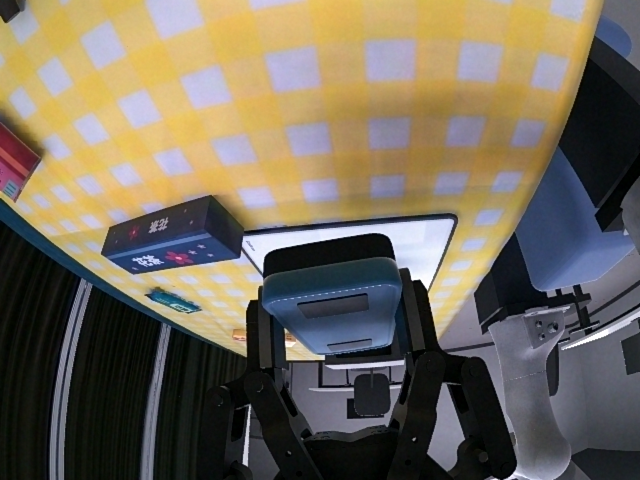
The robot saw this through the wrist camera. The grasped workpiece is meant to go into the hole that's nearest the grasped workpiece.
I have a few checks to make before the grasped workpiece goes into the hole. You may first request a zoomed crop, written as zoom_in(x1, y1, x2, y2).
zoom_in(220, 220, 420, 420)
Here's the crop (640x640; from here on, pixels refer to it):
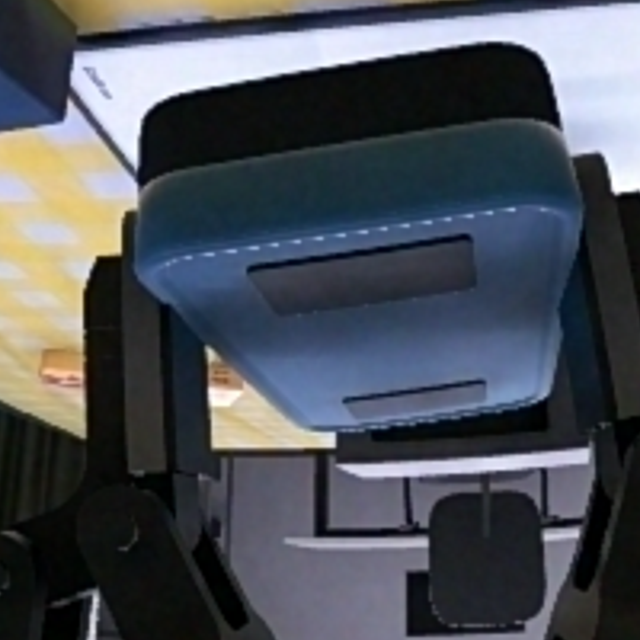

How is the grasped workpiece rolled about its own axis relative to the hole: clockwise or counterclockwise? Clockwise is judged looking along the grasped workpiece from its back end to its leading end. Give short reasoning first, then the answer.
Across its leading end, its midline runs from (321, 388) to (518, 360)
Matched to the hole, that would run from (321, 379) to (519, 368)
So it's rolled about 5° counterclockwise
Answer: counterclockwise

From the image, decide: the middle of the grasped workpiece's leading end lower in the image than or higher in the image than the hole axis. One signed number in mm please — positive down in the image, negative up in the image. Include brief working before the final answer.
Leading end at (419, 375), hole at (458, 402)
Gap along the axis ≈ 87.3 mm
Pushed straight in, it lands at (466, 431)
Its miss has a component of 29.2 px down in the image
Scale that way ≈ 3.07 px/mm
Offset = 29.2 / 3.07 = 9.5 mm
Answer: 9.5

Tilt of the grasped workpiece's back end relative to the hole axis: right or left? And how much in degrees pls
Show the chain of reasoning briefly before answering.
Leading end at (419, 375)
50 mm back along its center line: (395, 307)
If it were straight, that would be at (372, 317)
The difference has a component of 23.8 px right
At about 5.56 px/mm, that's 23.8 / 5.56 = 4.3 mm
Its back end leans asin(4.3 / 50) = 5° that way, so its leading end points left
Answer: right, 5°

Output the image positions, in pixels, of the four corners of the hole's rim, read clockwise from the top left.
(370, 373), (544, 359), (549, 430), (370, 443)

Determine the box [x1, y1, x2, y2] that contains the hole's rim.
[370, 359, 549, 443]

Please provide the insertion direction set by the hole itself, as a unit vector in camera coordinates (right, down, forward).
[0.27, 0.51, 0.82]

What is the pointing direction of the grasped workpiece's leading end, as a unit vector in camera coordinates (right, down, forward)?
[0.18, 0.54, 0.82]
